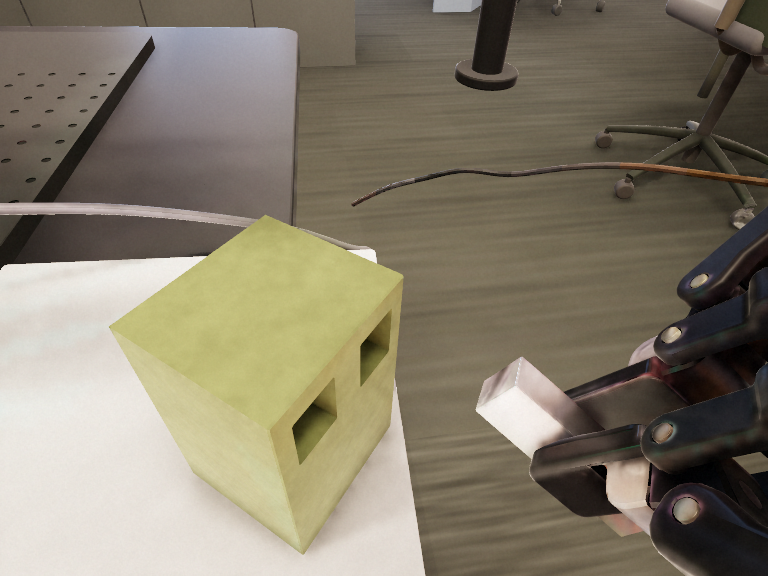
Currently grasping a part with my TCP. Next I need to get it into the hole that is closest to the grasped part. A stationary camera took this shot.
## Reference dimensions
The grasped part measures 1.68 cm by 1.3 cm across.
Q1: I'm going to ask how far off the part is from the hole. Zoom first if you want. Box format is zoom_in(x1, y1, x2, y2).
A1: zoom_in(280, 180, 630, 530)
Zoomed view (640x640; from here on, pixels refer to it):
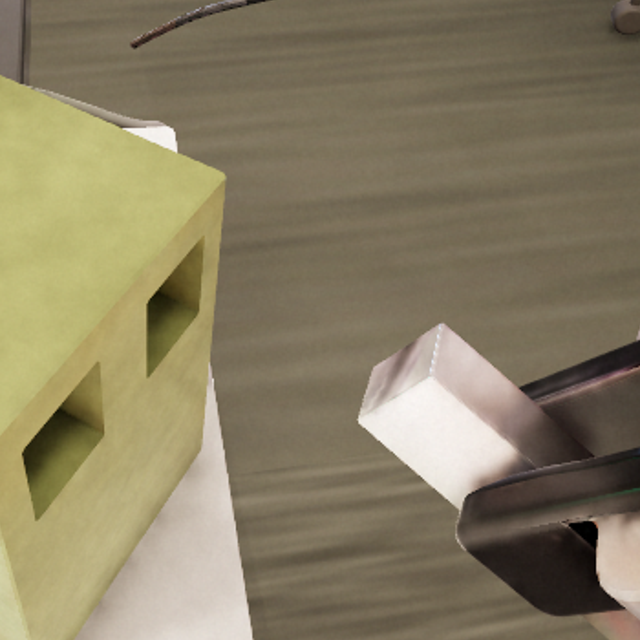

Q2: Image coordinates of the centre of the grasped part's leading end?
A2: (398, 370)

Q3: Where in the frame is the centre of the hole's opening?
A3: (175, 308)

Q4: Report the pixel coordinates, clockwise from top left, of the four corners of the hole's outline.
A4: (204, 233), (199, 312), (146, 380), (146, 302)

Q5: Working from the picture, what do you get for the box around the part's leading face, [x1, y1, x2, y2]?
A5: [353, 320, 442, 420]

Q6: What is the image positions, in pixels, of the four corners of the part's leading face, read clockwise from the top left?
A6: (371, 366), (442, 320), (429, 375), (353, 420)

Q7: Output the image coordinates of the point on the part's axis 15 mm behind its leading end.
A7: (468, 432)

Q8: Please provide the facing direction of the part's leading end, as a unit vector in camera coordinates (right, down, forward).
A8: [-0.75, -0.66, -0.06]

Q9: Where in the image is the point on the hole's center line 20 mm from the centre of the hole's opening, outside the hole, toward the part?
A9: (284, 364)

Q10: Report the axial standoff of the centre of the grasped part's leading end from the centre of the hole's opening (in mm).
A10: 35.1

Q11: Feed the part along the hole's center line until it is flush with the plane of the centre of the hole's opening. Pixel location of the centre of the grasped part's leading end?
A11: (205, 276)

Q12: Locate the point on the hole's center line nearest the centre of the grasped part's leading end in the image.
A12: (376, 411)

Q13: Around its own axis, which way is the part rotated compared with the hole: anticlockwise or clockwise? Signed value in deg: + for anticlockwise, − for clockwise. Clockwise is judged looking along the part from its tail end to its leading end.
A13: -12

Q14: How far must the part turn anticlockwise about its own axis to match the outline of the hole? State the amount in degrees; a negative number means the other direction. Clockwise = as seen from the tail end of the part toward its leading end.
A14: +12

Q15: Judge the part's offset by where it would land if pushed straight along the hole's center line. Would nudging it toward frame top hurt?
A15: Yes

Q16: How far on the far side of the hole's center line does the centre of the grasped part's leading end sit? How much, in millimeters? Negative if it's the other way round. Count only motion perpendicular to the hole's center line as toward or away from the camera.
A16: +7.2

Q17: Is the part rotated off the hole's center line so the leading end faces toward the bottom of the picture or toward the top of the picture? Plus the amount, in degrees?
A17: 14° up

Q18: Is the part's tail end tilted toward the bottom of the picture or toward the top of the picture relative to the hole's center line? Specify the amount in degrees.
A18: 14° down

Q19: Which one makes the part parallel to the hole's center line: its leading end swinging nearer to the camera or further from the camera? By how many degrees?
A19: 26° further

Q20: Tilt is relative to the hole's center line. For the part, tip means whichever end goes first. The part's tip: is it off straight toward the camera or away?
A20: Toward, by 26°.

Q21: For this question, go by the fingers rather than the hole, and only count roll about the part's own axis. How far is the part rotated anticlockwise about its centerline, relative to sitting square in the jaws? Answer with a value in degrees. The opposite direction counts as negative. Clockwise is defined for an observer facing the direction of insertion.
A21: -11

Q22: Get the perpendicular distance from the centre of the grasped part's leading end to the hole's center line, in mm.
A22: 10.0
